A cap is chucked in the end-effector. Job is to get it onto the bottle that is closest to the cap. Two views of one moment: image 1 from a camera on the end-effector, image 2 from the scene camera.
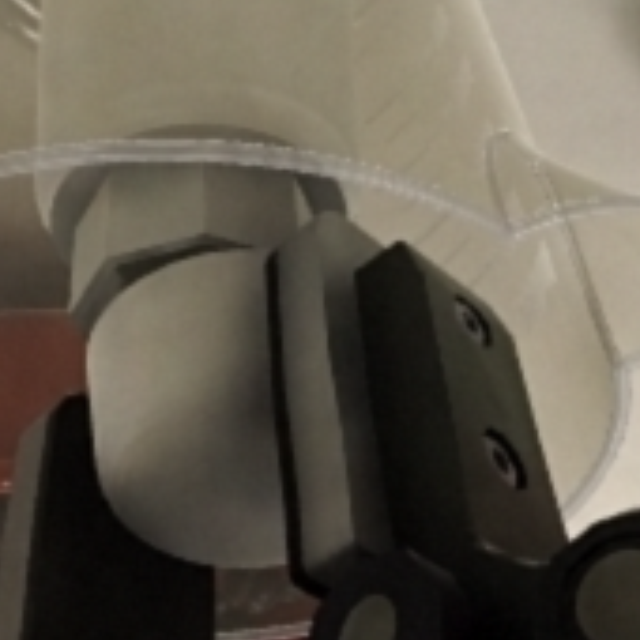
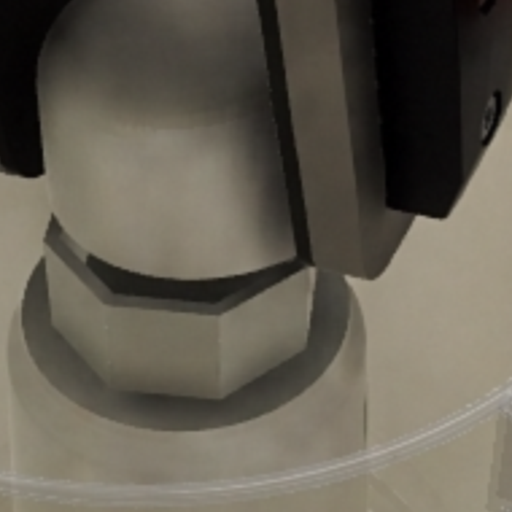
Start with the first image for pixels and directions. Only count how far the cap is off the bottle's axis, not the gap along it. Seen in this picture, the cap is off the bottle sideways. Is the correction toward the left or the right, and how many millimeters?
Toward the left, 4.4 mm

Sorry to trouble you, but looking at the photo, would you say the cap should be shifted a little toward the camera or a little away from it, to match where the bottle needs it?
toward

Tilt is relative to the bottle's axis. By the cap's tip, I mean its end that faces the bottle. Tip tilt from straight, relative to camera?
7° away from the camera.

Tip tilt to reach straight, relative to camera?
7° toward the camera.
